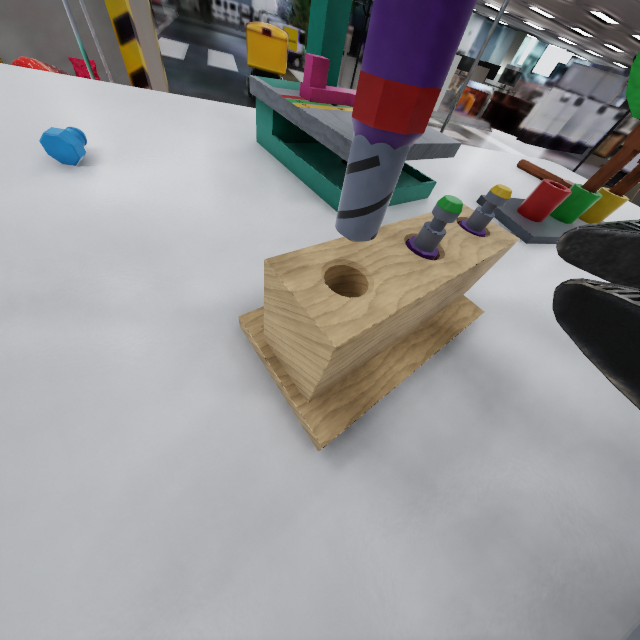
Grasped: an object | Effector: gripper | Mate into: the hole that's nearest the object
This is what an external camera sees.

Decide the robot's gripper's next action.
Tilt the object's tail end 3° right, pivoting on its bottom. Shift the object 3 mm right and 4 mm to the far side. Then slide it straight in.
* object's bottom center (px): [353, 237]
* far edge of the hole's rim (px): [353, 262]
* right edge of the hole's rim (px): [372, 286]
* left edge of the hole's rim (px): [323, 268]
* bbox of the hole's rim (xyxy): [322, 260, 372, 296]
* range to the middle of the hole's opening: 8.3 cm
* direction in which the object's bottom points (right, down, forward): [-0.14, 0.59, 0.79]
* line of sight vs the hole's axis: 51°
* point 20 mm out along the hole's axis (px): [368, 225]

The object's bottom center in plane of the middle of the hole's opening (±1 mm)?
no
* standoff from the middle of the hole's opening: 17 mm
